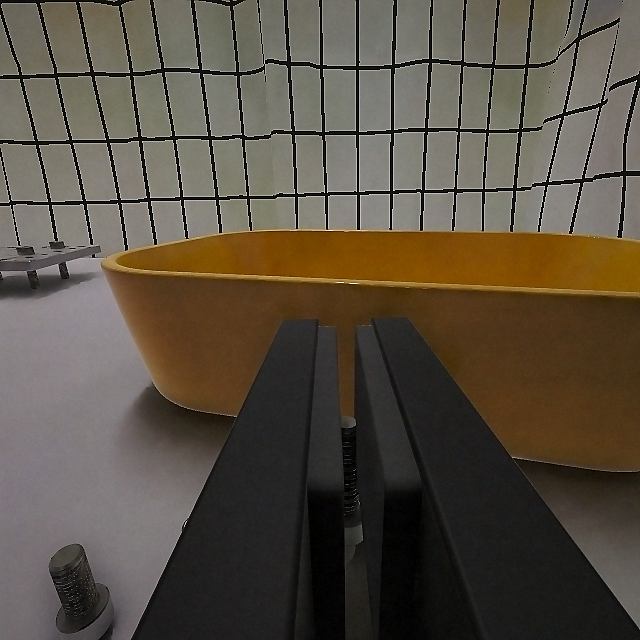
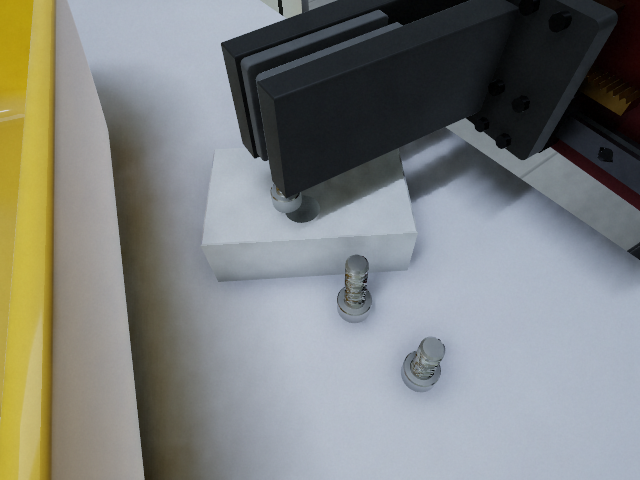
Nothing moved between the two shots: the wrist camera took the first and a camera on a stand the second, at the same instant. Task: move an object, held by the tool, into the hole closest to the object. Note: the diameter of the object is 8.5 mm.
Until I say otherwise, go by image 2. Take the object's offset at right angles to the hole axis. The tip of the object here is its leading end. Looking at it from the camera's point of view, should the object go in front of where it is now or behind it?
front

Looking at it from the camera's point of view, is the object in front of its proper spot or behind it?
behind

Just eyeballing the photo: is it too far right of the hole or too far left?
It's too far left.
